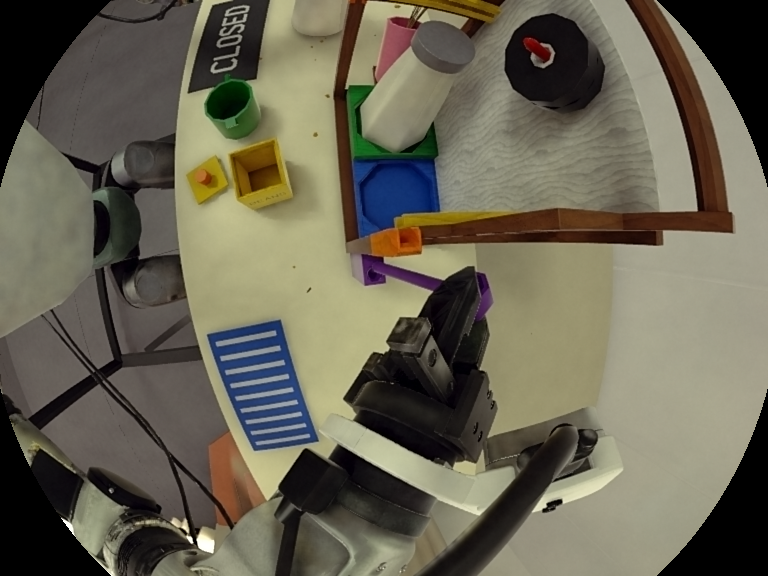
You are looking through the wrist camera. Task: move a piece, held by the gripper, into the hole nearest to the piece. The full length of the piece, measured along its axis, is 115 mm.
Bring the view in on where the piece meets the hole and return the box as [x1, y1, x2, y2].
[330, 200, 430, 300]
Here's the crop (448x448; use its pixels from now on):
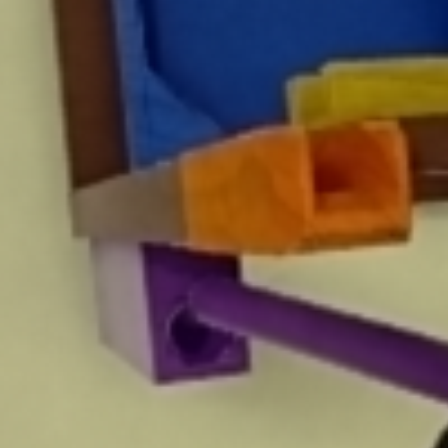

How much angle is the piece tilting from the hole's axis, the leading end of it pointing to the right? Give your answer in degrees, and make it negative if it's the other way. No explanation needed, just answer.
-20.6

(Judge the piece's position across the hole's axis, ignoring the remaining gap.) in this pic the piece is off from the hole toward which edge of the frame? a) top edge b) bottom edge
a

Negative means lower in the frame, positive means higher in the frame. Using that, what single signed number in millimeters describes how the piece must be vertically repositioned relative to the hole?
-7.0 mm

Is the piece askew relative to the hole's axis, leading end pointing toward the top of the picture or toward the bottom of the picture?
Up

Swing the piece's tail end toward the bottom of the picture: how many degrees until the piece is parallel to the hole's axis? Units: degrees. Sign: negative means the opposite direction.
-6.8
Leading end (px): [203, 296]
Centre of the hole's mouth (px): [199, 330]
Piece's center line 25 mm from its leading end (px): [278, 319]
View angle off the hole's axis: 12.3 degrees
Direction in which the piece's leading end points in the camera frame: [-0.56, -0.23, 0.80]

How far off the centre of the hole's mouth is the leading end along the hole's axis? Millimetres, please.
Hard to tell from nearly end-on: roughly 0 to 10 mm. A side view would settle it.
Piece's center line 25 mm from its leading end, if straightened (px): [232, 303]
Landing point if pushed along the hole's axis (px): [200, 295]
